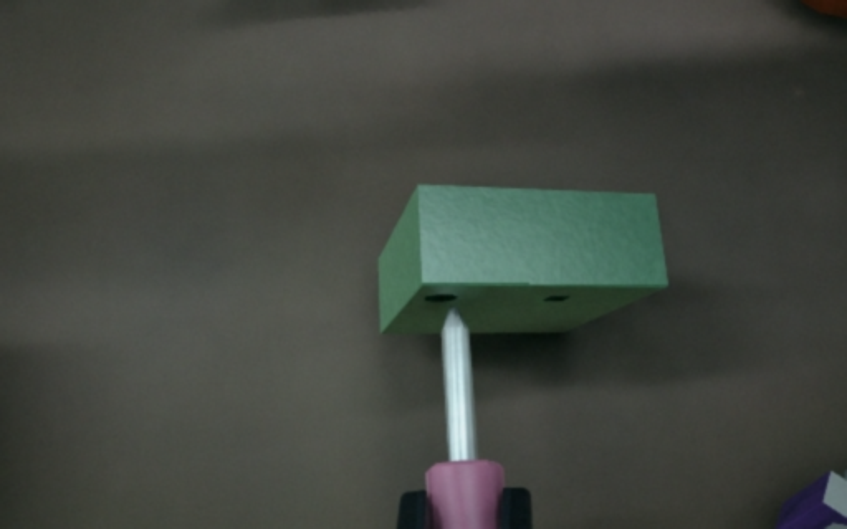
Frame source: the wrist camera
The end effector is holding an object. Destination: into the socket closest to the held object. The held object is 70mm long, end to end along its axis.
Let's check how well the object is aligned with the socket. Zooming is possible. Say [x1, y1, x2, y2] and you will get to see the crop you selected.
[390, 260, 560, 430]
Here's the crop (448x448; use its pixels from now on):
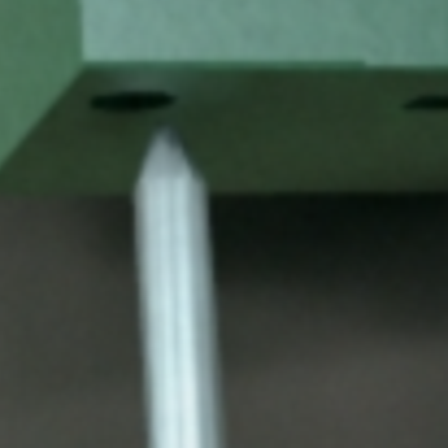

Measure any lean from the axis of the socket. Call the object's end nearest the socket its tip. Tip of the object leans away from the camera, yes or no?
Yes

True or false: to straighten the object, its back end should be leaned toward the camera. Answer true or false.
false

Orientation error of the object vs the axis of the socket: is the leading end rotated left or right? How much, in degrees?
0°

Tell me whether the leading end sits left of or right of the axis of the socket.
right

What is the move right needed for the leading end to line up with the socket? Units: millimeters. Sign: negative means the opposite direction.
-3

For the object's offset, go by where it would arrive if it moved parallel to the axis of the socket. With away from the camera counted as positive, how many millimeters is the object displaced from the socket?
5 mm

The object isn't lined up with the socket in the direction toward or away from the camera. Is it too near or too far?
Too far
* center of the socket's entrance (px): (131, 101)
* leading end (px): (165, 126)
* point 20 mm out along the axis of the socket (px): (141, 298)
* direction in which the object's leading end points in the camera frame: [-0.04, -0.90, 0.42]
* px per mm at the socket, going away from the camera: 2.1
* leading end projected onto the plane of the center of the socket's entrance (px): (164, 111)
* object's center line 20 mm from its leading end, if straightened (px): (176, 318)
